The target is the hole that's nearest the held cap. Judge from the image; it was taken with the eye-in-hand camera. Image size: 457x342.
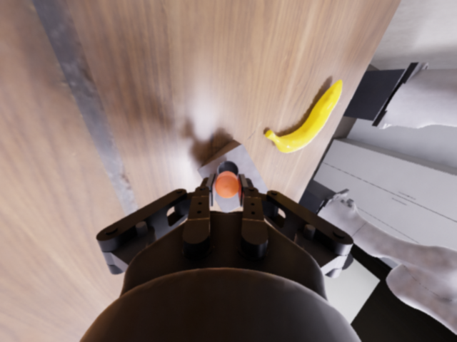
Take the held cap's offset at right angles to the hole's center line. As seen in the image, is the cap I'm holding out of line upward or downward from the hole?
downward

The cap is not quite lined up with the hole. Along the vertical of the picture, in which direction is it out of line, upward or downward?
Downward

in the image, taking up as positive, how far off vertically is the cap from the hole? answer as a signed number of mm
-11.8 mm
